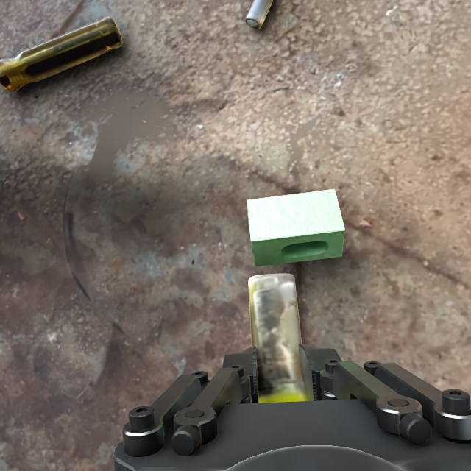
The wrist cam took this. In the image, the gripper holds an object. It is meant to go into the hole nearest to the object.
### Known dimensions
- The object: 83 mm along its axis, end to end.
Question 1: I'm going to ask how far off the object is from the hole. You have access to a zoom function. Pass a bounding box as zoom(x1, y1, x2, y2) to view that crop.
zoom(150, 210, 410, 470)
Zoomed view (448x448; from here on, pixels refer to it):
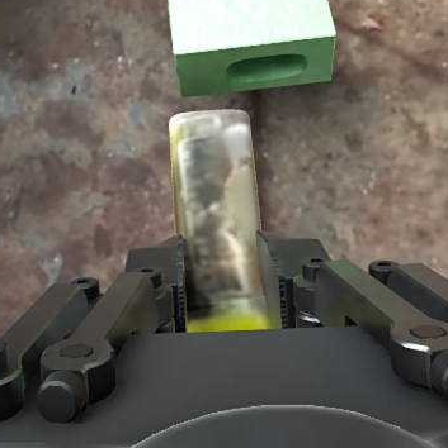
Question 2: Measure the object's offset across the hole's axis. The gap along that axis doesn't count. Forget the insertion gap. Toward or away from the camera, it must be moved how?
Toward the camera
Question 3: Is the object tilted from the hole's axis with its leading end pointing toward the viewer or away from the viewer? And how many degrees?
Toward, 5.7°
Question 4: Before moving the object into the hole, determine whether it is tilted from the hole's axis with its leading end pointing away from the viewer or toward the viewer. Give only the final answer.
Toward
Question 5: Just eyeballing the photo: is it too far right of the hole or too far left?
It's too far left.
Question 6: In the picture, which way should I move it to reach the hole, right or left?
right
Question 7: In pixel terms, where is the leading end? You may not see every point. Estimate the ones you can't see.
(208, 116)
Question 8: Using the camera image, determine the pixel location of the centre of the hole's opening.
(266, 68)
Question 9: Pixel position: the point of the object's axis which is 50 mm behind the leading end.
(223, 280)
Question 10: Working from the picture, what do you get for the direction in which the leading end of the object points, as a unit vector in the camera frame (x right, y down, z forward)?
[-0.05, -0.85, 0.52]
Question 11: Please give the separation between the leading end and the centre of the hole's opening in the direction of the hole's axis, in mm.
11 mm
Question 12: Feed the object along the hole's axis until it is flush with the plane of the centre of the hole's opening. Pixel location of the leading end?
(204, 87)
